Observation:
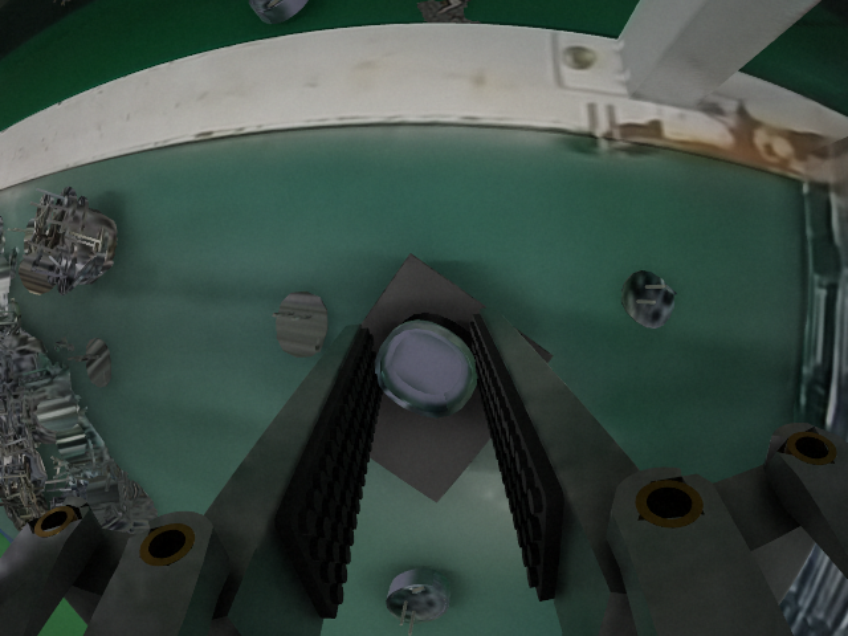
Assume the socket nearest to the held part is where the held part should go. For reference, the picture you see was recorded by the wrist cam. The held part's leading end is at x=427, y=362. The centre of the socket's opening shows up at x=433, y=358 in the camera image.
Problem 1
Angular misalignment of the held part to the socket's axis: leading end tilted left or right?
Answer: left
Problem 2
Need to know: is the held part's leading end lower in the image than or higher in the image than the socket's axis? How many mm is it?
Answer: 0.6 mm lower
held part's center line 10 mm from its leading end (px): x=426, y=369
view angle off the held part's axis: 10 deg
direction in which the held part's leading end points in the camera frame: [0.02, -0.07, 1.00]
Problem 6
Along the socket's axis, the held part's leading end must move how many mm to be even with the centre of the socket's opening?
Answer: Hard to tell from nearly end-on: about 0 to 7 mm. A look from the side would settle it.
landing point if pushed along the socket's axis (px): x=428, y=360
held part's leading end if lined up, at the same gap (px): x=432, y=361
